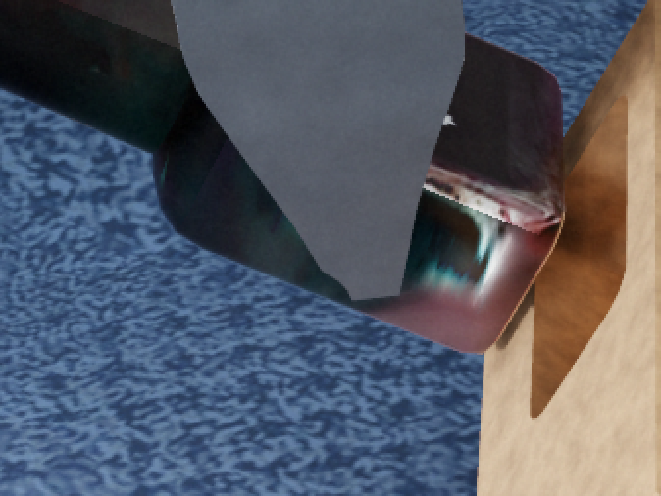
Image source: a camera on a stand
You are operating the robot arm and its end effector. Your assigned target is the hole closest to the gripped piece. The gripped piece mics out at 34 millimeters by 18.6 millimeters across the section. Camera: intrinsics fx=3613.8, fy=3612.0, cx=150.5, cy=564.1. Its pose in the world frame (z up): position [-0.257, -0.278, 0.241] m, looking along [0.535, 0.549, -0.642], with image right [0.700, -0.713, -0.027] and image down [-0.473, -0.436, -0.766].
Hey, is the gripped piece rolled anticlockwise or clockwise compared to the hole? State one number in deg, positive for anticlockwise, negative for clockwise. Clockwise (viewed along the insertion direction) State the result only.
+2

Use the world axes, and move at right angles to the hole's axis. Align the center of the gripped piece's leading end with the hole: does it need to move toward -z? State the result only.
no

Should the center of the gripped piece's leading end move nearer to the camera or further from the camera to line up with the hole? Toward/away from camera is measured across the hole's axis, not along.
nearer

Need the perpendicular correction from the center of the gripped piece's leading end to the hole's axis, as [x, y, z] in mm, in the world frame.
[-12.2, -15.1, 9.2]

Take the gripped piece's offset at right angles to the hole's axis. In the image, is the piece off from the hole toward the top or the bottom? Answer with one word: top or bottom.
top

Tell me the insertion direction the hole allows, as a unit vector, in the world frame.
[0.56, -0.71, -0.42]

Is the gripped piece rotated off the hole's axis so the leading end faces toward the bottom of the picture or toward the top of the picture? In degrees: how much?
up, 1 degree

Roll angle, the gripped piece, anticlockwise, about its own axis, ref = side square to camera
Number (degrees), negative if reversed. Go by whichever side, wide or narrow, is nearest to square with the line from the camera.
-30
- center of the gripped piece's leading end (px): (525, 214)
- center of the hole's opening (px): (579, 253)
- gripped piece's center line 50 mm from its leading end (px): (77, 32)
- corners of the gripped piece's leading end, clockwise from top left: (563, 64), (568, 235), (485, 372), (485, 196)
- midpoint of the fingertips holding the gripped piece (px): (371, 188)
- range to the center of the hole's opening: 35.6 cm
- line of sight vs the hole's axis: 75 degrees
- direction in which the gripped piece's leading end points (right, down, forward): [0.92, 0.35, 0.19]
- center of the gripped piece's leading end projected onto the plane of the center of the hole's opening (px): (536, 219)
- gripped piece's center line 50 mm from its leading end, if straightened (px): (80, 24)
